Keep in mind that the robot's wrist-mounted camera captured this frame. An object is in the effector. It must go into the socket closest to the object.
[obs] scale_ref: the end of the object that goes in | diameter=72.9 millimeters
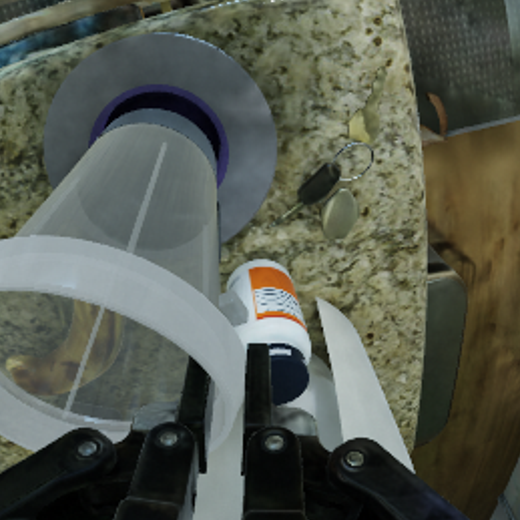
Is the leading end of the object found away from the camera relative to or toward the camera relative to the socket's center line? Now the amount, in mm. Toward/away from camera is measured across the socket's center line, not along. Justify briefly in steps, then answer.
Leading end at (154, 165), socket at (157, 154)
Gap along the axis ≈ 8.1 mm
Pushed straight in, it lands at (156, 161)
Its miss has a component of 7.1 px away from the camera
Scale that way ≈ 1.62 px/mm
Offset = 7.1 / 1.62 = 4.4 mm
Final answer: Away, 4.4 mm
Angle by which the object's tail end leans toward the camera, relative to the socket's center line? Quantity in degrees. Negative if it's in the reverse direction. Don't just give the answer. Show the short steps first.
Leading end at (154, 165)
50 mm back along its center line: (138, 212)
If it were straight, that would be at (144, 197)
The difference has a component of 17.0 px away from the camera
At about 1.92 px/mm, that's 17.0 / 1.92 = 8.9 mm
Its tail end leans asin(8.9 / 50) = 10° that way, so its leading end points toward the camera
Final answer: -10
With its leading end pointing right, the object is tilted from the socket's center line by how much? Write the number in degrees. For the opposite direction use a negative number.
1
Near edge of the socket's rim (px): (177, 94)
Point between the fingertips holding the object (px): (230, 365)
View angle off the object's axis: 28°
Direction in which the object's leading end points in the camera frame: [0.16, -0.52, 0.84]
